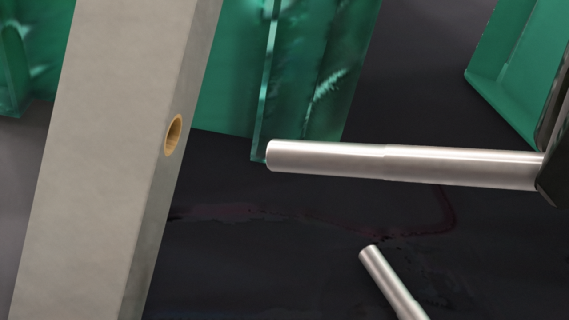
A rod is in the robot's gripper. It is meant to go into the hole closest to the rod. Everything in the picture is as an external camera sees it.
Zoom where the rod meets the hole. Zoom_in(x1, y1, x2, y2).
zoom_in(100, 10, 370, 280)
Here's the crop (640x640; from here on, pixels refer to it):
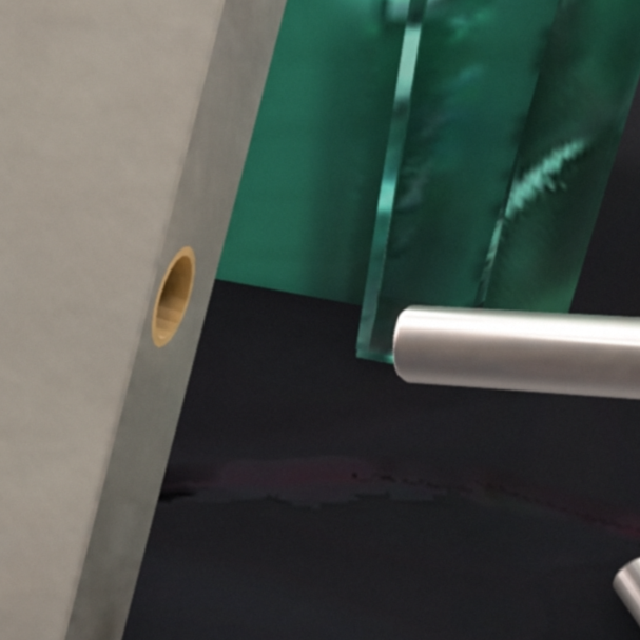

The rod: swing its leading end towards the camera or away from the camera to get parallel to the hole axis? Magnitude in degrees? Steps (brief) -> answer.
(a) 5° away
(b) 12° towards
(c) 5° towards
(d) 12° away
If it were straight, the rod would be seen about 83° from end-on
It's seen about 71° from end-on
Its tail end leans 83 - 71 = 12° towards the camera, so its leading end points away from the camera
=> b

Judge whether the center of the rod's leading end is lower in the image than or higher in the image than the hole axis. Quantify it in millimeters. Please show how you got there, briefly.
Leading end at (403, 343), hole at (174, 297)
Gap along the axis ≈ 30.9 mm
Pushed straight in, it lands at (179, 275)
Its miss has a component of 22.0 px up in the image
Scale that way ≈ 7.6 px/mm
Offset = 22.0 / 7.6 = 2.9 mm
=> higher, 2.9 mm

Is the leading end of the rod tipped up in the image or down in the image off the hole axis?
down

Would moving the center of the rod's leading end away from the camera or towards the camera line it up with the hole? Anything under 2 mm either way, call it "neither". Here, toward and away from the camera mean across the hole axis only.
neither

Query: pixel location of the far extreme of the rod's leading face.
(415, 345)

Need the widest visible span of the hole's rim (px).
87 px

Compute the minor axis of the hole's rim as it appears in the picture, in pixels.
26 px

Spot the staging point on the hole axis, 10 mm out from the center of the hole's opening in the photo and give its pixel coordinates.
(245, 318)

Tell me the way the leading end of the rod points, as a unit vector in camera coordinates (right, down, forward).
[-0.95, -0.06, 0.29]

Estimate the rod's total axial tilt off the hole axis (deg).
18°
